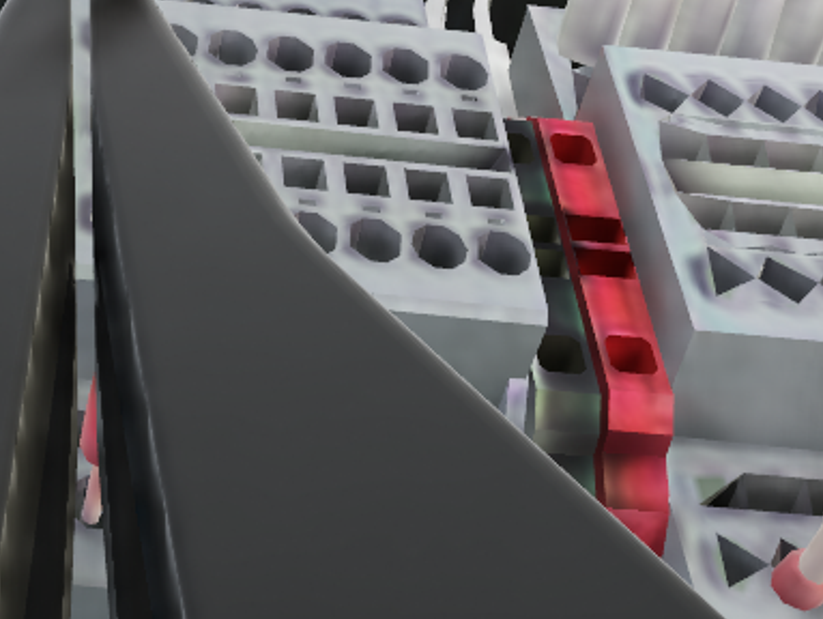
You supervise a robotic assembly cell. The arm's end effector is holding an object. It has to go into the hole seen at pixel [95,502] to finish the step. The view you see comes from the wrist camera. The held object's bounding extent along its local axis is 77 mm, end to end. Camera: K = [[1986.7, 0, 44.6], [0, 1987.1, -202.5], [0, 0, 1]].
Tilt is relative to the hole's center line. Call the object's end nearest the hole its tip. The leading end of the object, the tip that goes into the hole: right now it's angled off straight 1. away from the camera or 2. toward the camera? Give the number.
1
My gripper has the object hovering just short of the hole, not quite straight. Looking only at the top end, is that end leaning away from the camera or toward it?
Toward the camera.
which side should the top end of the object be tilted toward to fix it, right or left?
right
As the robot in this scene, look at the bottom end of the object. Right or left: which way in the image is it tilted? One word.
right
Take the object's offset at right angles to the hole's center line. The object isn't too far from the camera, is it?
No, it isn't.
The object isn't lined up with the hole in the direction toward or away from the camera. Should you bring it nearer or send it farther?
Farther
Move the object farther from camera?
Yes
